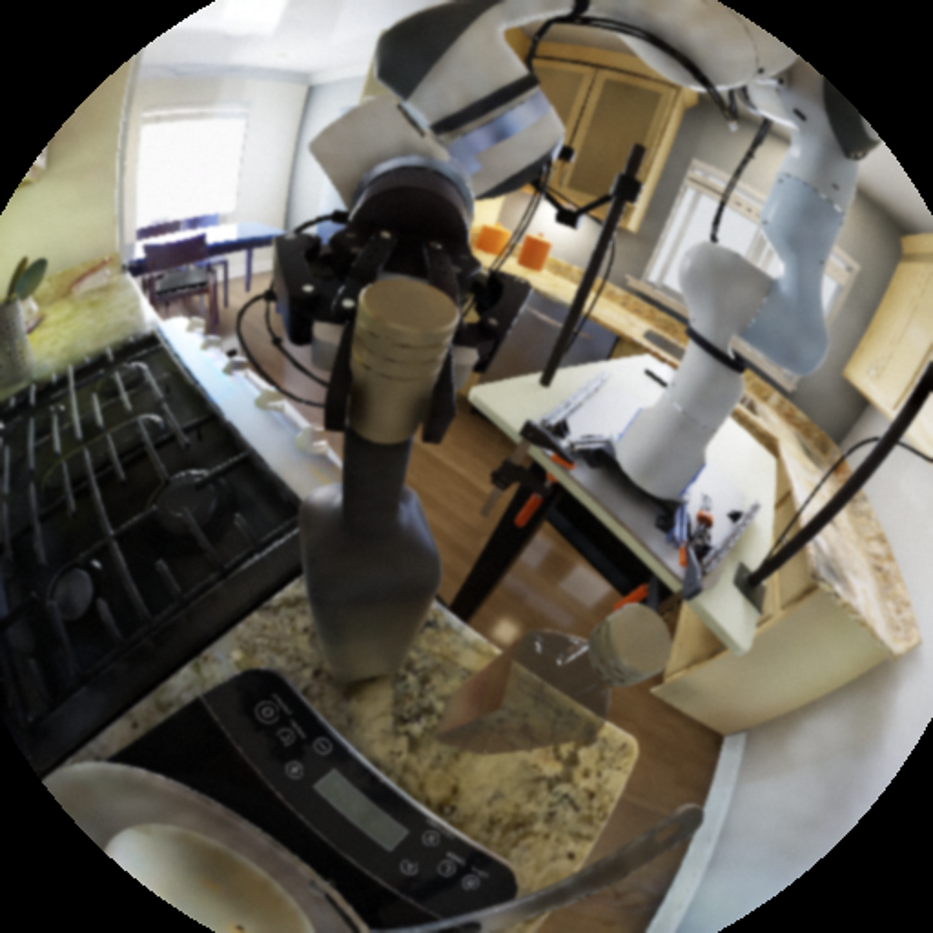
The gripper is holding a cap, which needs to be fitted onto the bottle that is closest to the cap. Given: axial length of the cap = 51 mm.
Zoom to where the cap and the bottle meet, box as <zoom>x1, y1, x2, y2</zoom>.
<zoom>260, 260, 490, 490</zoom>
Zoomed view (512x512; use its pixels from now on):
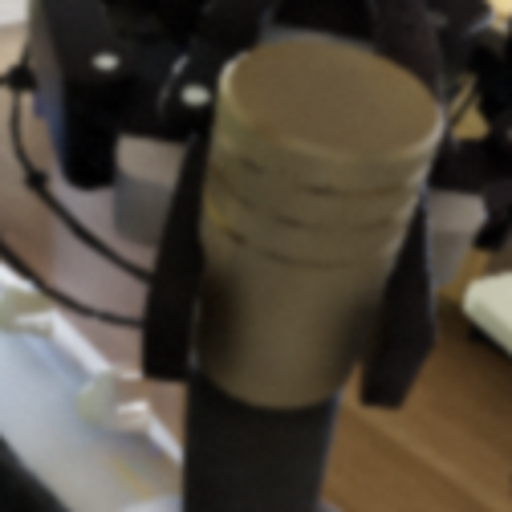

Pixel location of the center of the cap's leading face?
(275, 341)

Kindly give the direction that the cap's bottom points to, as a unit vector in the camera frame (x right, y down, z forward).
[-0.31, 0.56, 0.77]

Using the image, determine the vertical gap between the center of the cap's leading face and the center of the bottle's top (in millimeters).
5 mm

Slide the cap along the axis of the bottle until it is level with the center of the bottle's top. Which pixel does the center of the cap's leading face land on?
(272, 362)

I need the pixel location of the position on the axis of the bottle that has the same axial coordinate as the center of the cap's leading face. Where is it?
(270, 342)

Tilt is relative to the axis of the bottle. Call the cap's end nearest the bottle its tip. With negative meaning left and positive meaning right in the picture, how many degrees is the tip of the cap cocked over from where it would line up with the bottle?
-2.4°

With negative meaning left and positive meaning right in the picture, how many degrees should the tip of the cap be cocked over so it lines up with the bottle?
2.4°

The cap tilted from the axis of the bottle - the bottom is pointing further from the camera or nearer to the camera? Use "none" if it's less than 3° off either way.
Further

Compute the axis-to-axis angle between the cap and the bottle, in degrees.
10.7°
